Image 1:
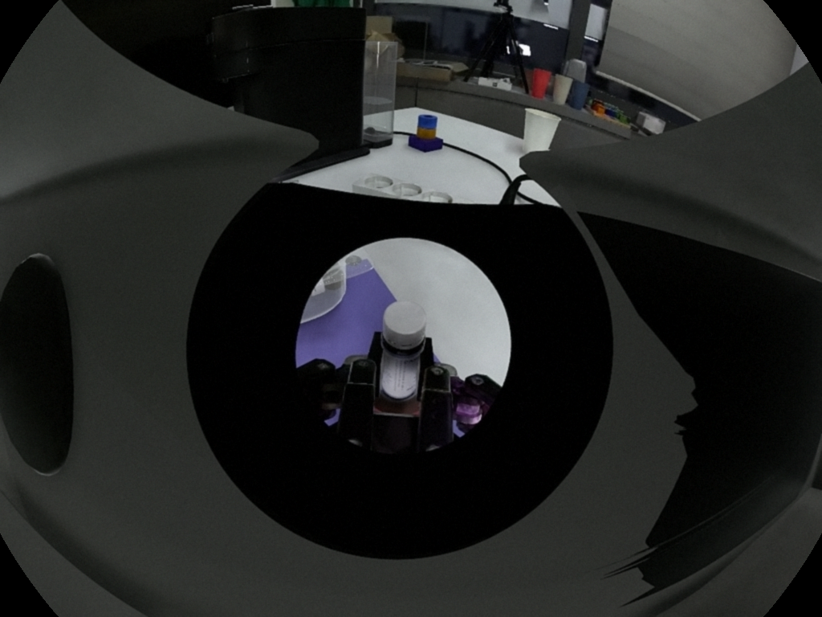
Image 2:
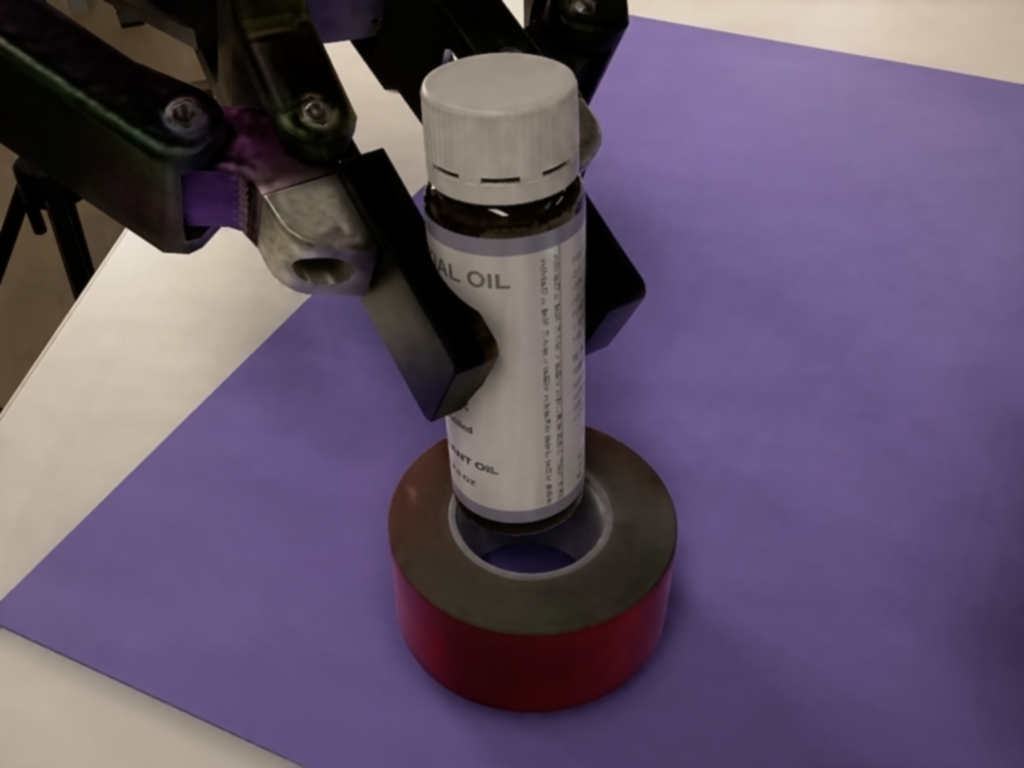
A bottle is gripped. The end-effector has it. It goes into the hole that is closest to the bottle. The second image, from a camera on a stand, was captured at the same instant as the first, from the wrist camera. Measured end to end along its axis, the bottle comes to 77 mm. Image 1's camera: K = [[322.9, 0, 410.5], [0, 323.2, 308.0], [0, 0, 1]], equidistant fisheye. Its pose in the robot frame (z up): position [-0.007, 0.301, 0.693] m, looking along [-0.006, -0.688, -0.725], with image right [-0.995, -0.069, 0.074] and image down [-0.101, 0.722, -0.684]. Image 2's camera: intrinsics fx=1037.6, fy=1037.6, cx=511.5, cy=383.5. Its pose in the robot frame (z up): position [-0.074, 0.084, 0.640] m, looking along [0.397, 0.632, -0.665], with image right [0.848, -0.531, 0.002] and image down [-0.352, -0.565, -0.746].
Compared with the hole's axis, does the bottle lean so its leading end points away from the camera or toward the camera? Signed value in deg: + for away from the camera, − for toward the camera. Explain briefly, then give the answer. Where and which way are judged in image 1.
Leading end at [398, 384]
50 mm back along its center line: [402, 345]
If it were straight, that would be at [402, 340]
The difference has a component of 5.3 px toward the camera
At about 1.44 px/mm, that's 5.3 / 1.44 = 3.7 mm
Its rear end leans asin(3.7 / 50) = 4° that way, so its leading end points away from the camera
=> 4
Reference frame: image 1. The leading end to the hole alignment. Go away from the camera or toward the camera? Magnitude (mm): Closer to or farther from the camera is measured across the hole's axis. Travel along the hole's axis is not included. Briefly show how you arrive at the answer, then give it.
Image 1: leading end at [398, 384], hole at [399, 382]
Image 2: leading end at [518, 491], hole at [529, 512]
Let g be the gap along the axis, d the offset away from image 1's camera, and s the offset to the right in image 1
s ≈ 0.0 mm
In image 1 it looks -1.6 mm out along the axis: 0.5 g + 0.86 d = -1.6
In image 2 it looks 3.7 mm out along the axis: 0.66 g - 0.62 d - 0.43 s = 3.7
Solving: g = 2.5 mm, d = -3.3 mm
=> Away, 3.3 mm
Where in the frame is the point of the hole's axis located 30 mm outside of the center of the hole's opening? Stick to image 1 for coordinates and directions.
[401, 358]
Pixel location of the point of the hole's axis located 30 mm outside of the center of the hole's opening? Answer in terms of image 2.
[531, 388]
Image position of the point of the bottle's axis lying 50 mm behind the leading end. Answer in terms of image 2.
[507, 251]
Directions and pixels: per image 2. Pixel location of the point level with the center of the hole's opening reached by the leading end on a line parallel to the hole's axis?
[518, 501]
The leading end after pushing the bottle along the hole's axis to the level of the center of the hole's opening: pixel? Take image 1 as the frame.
[398, 386]
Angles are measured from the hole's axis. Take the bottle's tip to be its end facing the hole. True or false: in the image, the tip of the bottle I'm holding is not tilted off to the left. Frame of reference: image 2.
True
